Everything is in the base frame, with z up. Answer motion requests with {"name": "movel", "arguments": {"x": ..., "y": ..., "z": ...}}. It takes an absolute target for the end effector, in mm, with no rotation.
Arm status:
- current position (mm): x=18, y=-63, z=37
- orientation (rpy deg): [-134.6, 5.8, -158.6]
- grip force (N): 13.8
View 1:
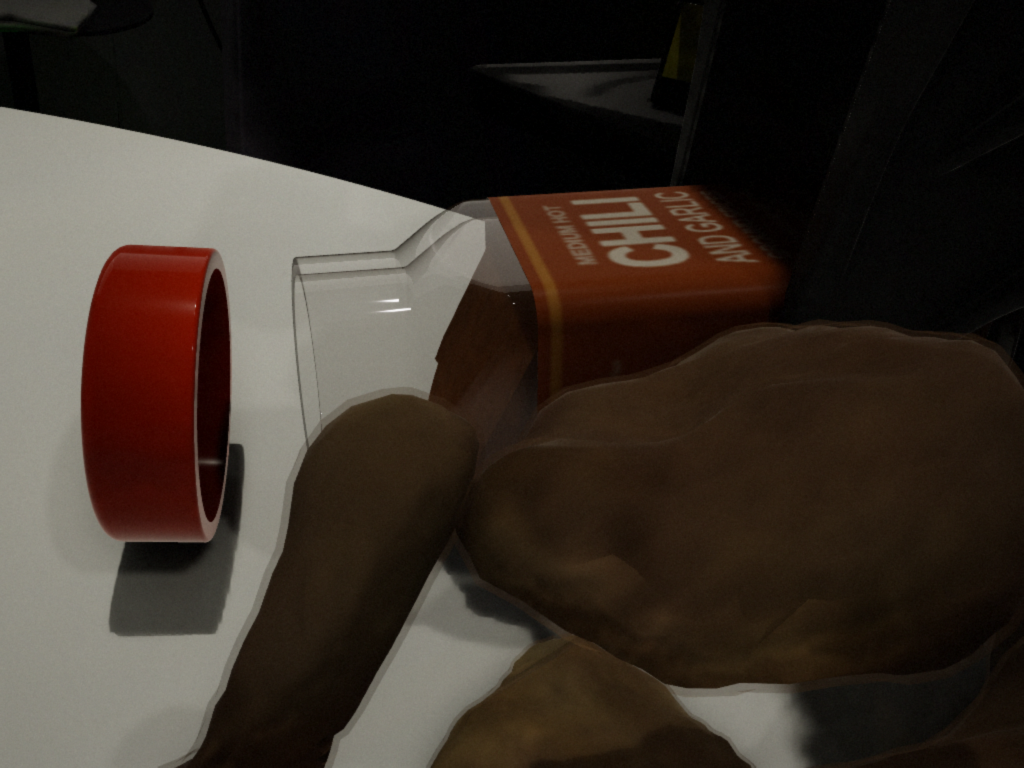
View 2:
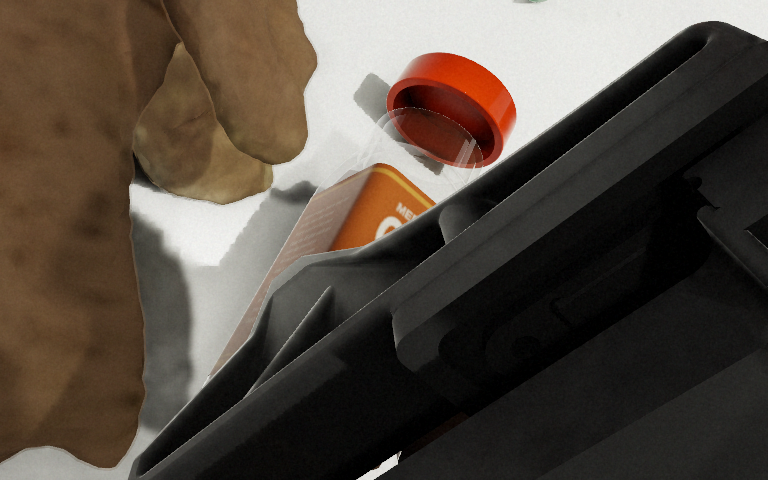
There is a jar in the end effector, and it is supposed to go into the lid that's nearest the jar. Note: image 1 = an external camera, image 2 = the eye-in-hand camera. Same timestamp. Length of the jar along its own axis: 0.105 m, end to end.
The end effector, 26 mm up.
{"name": "movel", "arguments": {"x": 18, "y": -63, "z": 63}}

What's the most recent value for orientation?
[-134.6, 5.8, -158.6]
